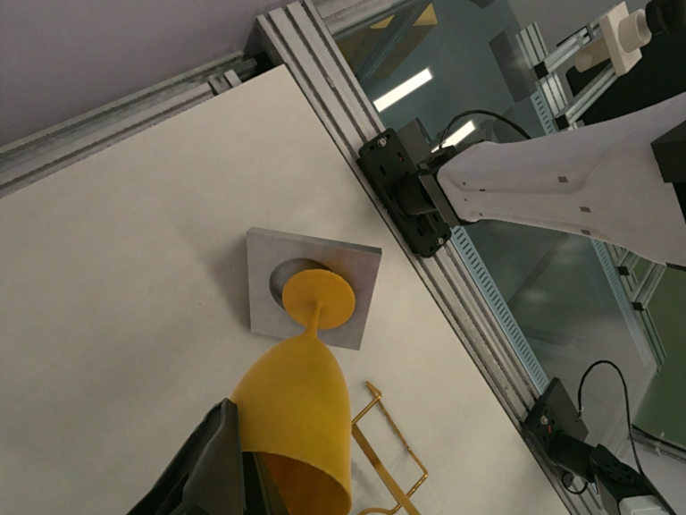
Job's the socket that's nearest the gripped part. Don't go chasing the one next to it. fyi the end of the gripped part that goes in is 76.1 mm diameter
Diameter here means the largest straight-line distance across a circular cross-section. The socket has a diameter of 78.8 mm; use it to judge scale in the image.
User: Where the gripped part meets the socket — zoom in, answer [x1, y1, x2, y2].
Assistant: [120, 100, 500, 480]
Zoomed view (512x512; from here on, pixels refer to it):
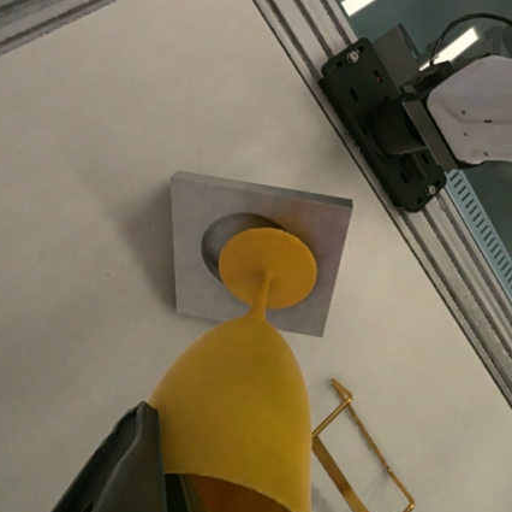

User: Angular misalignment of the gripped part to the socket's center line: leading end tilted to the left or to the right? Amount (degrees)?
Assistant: 1.2 deg left

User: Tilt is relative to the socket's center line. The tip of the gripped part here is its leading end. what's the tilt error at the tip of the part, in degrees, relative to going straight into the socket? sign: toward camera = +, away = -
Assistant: -2.0°
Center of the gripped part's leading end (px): x=267, y=269
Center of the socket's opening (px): x=249, y=255
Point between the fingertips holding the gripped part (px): x=123, y=445
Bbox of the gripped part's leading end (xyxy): [219, 227, 316, 307]
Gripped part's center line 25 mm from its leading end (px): x=262, y=290
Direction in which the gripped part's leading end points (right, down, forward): [0.07, -0.46, 0.88]
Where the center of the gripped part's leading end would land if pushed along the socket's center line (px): x=269, y=262
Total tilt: 2.4 deg
